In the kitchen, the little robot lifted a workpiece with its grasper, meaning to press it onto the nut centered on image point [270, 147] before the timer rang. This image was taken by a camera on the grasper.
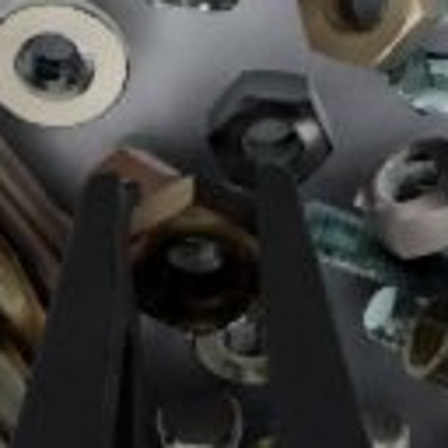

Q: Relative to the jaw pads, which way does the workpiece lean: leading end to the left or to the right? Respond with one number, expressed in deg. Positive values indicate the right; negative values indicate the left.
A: -1

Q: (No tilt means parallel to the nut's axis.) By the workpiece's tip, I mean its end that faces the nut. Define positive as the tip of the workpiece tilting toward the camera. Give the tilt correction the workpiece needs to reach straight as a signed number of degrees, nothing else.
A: 9

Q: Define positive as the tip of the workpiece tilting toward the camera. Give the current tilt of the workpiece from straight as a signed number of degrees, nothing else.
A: -9

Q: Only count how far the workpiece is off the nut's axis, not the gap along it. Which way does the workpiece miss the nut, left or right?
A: left

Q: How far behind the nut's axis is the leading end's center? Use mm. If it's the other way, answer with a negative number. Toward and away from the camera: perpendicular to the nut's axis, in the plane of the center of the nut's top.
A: +5.7

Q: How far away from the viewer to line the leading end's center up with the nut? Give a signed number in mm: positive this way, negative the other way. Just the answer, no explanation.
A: -5.7
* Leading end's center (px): (197,239)
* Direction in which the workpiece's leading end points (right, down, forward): [0.03, -0.52, 0.85]
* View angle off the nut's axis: 36 deg
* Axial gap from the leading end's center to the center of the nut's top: 8.7 mm
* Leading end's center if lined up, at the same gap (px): (274,195)
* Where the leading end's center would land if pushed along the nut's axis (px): (197,190)
